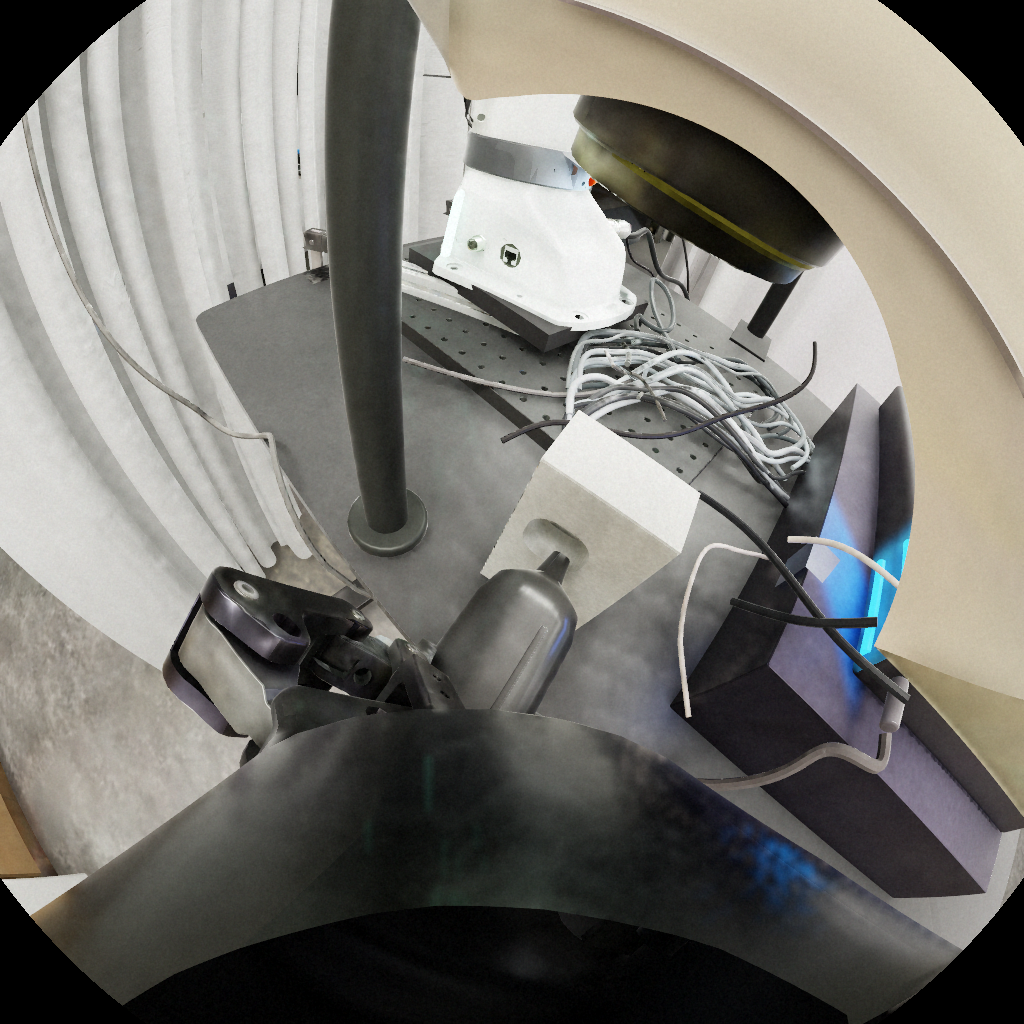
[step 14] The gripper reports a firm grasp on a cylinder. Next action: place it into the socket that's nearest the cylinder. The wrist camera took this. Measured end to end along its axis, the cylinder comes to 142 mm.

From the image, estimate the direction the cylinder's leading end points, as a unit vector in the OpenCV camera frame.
[0.50, -0.67, 0.55]
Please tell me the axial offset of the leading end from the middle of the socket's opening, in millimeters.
2.8 mm
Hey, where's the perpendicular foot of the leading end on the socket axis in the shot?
(552, 550)
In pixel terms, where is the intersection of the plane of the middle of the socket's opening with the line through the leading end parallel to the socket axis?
(562, 554)
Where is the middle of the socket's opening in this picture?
(554, 546)
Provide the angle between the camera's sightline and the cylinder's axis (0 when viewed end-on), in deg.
58 degrees
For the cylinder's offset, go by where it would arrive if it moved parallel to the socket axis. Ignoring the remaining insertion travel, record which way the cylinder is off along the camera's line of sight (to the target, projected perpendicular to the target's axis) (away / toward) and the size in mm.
Away, 2.2 mm
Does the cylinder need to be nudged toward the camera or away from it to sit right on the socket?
Toward it
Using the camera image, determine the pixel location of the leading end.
(560, 558)
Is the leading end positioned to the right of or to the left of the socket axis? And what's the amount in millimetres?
right, 5.0 mm
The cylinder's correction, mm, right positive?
-5.0 mm
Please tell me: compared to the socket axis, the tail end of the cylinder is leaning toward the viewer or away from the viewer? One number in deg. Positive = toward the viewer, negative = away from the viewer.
-1
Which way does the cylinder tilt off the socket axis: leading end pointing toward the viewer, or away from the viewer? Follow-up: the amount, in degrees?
toward, 1 degree
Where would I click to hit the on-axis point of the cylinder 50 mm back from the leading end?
(505, 646)
